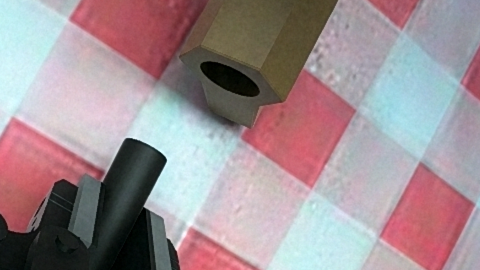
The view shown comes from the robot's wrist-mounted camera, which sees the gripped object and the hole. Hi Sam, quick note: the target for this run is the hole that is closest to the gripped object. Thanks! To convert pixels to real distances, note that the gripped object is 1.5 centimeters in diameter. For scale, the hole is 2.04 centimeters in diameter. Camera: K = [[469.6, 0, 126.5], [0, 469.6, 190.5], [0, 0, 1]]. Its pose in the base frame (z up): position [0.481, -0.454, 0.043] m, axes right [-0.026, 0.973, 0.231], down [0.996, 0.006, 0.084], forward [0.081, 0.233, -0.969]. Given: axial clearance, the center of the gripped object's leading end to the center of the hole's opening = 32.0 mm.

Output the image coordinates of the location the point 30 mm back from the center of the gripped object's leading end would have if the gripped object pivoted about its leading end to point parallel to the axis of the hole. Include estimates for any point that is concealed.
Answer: (99, 235)

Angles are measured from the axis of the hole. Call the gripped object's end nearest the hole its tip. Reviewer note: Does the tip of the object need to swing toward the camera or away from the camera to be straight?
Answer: The tip needs to swing 7° toward the camera.

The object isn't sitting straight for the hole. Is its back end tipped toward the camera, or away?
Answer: Toward

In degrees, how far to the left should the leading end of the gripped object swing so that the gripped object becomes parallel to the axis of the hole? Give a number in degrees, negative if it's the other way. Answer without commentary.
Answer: -1

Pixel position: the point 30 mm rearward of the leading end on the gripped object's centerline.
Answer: (100, 236)

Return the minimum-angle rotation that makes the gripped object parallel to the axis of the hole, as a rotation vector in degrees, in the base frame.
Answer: [3, 6, 1]

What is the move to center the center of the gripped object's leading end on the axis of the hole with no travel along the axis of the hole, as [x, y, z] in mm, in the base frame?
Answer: [5.7, 10.9, 2.7]

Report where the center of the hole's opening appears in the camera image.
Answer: (229, 79)

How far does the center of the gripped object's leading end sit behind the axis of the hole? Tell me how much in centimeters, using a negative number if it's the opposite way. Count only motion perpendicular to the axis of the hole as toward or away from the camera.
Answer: -0.09

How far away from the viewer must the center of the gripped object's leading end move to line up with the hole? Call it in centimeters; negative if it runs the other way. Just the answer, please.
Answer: 0.09

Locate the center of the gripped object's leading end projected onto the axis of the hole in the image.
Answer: (181, 169)

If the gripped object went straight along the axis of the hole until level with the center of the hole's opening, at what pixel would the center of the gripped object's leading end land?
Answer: (194, 60)

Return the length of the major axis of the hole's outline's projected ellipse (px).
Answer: 66 px

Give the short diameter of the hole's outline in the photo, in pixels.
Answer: 23 px

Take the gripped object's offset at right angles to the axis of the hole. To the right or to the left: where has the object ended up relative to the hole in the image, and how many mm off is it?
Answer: To the left, 12.6 mm

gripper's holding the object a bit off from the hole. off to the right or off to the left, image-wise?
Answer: to the left

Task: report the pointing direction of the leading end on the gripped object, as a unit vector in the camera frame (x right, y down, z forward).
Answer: [0.45, -0.88, 0.16]

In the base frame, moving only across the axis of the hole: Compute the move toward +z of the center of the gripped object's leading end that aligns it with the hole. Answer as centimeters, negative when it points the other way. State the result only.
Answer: 0.27

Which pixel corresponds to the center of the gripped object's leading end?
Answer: (145, 150)

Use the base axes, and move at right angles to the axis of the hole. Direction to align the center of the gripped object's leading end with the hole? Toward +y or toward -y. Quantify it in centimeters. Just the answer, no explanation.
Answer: +y, 1.09 cm

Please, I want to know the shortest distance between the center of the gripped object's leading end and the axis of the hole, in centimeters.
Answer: 1.26 cm
